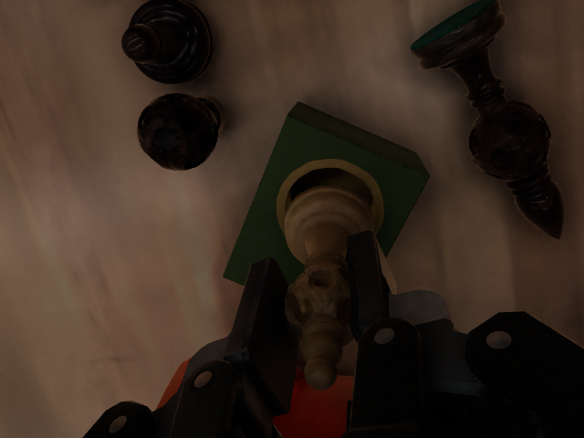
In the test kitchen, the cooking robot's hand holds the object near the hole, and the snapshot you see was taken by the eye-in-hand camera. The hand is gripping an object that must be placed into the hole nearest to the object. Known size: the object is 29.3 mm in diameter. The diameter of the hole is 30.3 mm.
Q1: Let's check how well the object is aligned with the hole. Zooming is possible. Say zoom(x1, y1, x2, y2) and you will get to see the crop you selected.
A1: zoom(170, 128, 480, 438)
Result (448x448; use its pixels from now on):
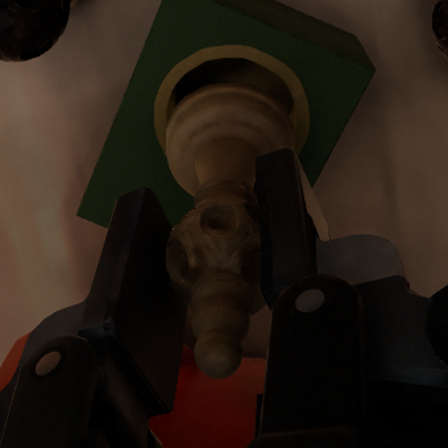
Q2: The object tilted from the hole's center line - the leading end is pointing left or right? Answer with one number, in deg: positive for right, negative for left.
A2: -1
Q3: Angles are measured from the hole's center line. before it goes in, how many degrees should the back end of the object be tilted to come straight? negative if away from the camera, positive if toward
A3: +9°
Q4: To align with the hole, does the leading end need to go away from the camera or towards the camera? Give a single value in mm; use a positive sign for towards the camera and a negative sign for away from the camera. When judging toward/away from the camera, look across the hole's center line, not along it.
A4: +2.9
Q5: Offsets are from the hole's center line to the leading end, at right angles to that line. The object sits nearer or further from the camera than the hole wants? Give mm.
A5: Further, 2.9 mm.
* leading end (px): [230, 136]
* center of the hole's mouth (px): [230, 119]
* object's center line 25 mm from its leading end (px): [225, 199]
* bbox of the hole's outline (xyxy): [166, 57, 296, 179]
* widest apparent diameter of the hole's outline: 131 px
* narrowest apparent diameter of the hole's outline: 121 px
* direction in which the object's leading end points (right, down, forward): [0.10, -0.49, 0.86]
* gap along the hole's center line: 3.4 mm
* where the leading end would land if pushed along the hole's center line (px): [230, 131]
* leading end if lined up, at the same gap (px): [230, 124]
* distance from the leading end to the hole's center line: 2.9 mm
